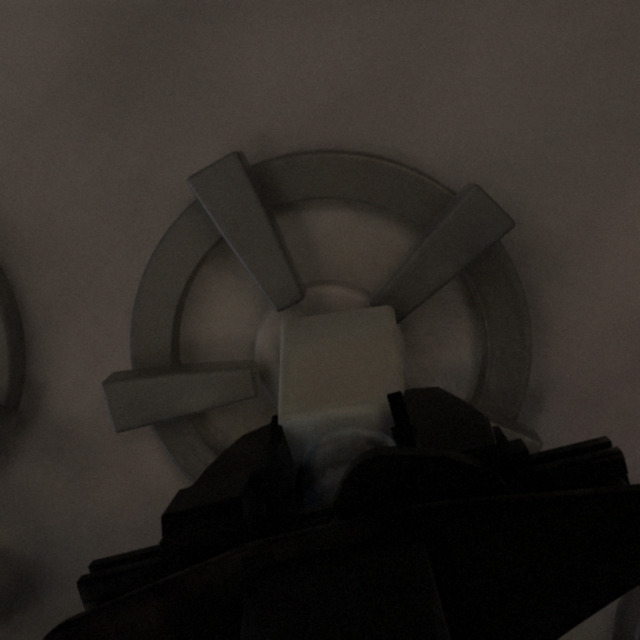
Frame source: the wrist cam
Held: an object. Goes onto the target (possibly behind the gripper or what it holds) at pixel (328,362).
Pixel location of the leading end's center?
(344, 363)
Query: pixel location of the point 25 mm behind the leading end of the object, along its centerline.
(346, 403)
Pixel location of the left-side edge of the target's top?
(272, 358)
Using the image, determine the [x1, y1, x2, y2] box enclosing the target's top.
[273, 307, 384, 414]
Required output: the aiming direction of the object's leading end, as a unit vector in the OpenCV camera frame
[0.01, -0.37, 0.93]
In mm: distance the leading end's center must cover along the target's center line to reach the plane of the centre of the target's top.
13 mm
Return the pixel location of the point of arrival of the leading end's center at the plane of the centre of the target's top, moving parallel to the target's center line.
(345, 351)
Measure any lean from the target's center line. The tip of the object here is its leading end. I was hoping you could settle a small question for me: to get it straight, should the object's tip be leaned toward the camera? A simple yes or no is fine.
No
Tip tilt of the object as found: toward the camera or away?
As found, the tip is tilted 8° toward the camera.
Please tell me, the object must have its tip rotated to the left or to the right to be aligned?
To the right.
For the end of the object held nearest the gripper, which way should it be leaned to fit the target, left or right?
left
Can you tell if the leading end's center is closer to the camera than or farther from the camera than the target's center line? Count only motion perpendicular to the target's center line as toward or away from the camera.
Closer
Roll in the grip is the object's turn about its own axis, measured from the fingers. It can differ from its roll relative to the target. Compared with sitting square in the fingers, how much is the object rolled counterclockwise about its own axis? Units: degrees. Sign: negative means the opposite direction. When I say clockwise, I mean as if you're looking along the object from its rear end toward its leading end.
-7
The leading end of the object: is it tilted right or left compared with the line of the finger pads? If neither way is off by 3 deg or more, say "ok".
ok
